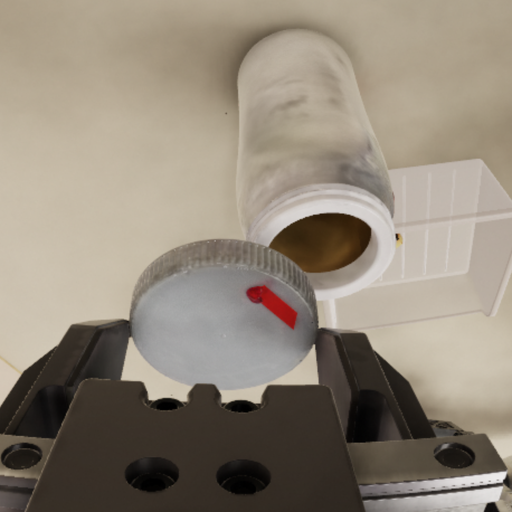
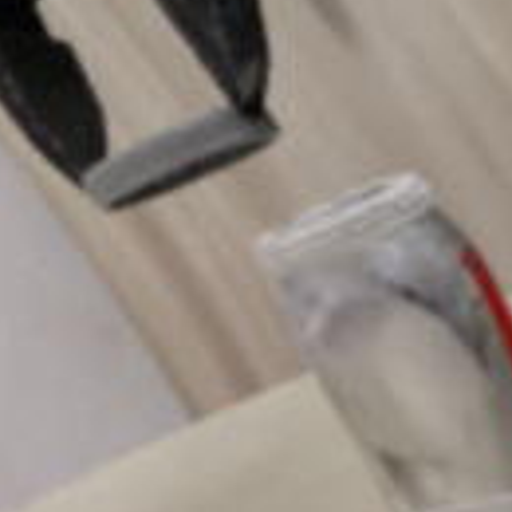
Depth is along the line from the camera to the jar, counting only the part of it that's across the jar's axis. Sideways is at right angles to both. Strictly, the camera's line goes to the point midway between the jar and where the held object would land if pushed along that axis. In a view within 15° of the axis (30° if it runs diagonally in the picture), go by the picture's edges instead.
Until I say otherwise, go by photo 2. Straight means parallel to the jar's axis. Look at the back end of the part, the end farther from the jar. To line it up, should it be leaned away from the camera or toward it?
Toward it

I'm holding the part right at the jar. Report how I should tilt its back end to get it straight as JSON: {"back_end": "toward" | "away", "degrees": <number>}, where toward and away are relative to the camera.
{"back_end": "toward", "degrees": 5}

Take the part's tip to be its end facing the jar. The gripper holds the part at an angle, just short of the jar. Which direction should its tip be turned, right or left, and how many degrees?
Right, 3 degrees

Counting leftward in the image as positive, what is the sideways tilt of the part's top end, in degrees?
-3°

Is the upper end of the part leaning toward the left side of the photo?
No

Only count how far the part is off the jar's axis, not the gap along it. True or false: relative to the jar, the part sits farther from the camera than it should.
True

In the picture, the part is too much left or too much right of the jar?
Too much left

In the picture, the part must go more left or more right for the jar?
More right
